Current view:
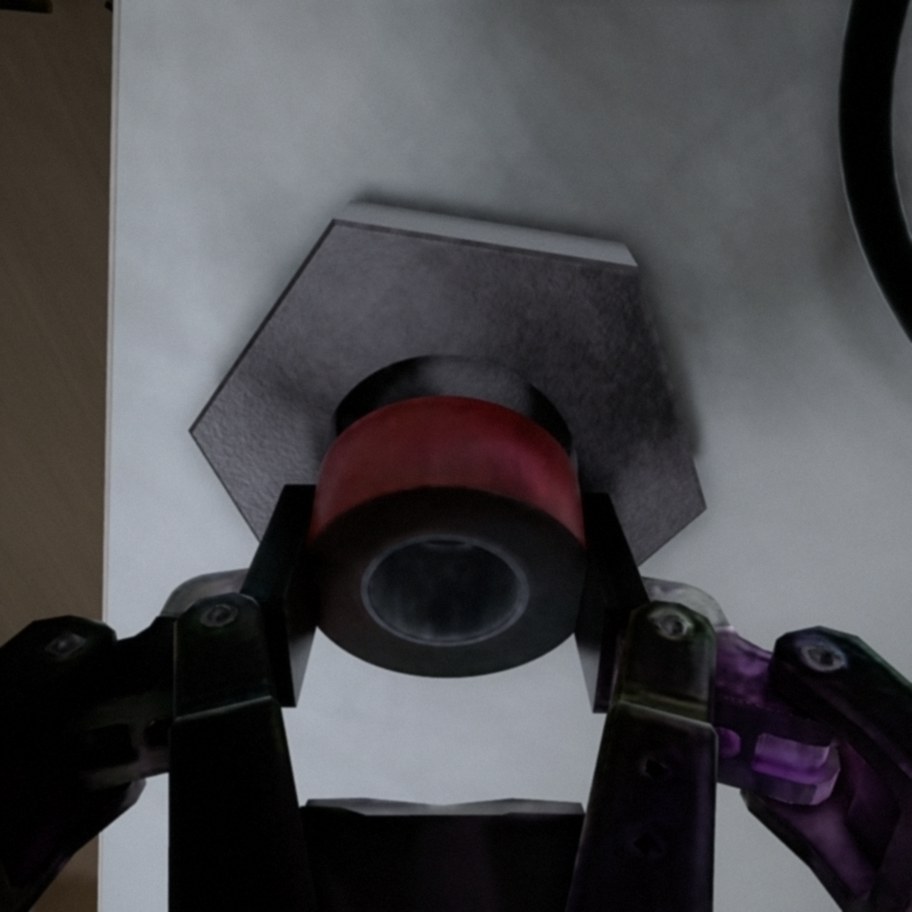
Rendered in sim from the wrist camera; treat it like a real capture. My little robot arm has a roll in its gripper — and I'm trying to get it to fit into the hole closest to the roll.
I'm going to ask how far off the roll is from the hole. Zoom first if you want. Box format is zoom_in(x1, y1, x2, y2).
zoom_in(160, 240, 640, 720)
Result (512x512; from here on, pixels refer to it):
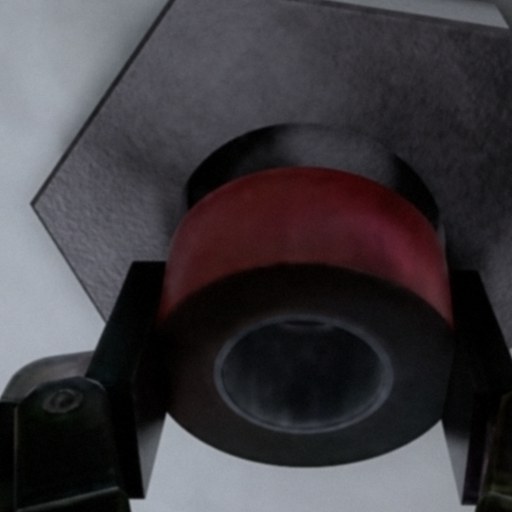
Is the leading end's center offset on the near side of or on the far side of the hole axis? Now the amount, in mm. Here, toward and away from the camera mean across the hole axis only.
Far side, 0.1 mm
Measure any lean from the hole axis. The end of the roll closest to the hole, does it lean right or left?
It leans left.
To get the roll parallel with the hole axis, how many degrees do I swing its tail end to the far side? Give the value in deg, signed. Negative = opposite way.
-10
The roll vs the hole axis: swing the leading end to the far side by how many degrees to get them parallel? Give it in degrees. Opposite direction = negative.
10
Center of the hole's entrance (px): (308, 247)
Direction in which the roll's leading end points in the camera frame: [0.01, -0.64, 0.77]
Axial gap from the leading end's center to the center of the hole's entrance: 10.3 mm
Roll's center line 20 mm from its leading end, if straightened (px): (299, 340)
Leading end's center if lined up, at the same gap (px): (305, 275)
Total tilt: 11 deg
